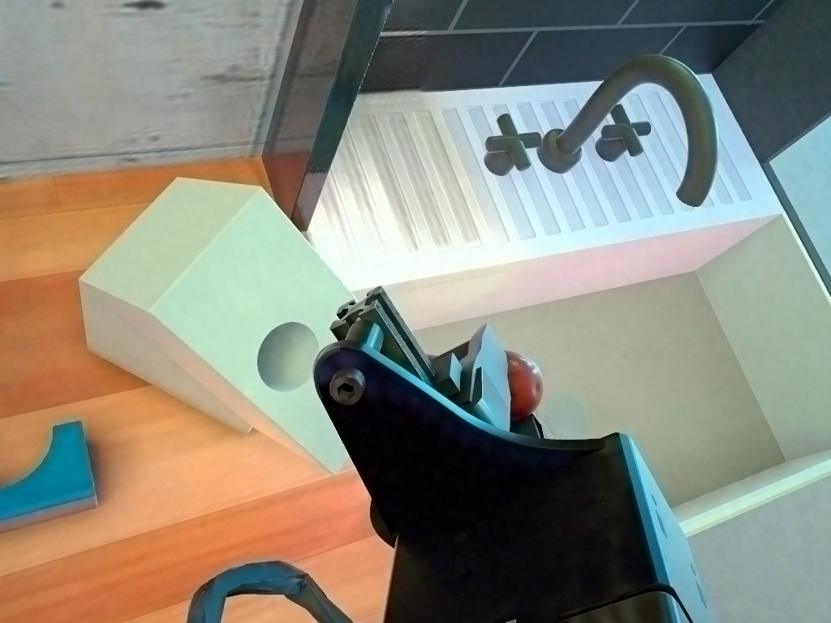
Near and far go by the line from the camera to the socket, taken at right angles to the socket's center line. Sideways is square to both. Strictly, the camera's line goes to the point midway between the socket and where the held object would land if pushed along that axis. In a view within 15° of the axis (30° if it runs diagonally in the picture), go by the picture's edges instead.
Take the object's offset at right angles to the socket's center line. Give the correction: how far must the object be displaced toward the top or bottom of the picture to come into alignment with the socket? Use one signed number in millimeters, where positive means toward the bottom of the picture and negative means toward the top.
+1.2 mm

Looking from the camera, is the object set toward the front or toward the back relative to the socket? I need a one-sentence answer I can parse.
It is set toward the back.

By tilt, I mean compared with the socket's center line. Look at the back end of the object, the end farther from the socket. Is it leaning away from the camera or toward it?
Away

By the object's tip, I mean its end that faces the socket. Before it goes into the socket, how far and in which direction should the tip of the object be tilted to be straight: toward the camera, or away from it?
7° away from the camera

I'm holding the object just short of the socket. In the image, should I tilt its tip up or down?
Up
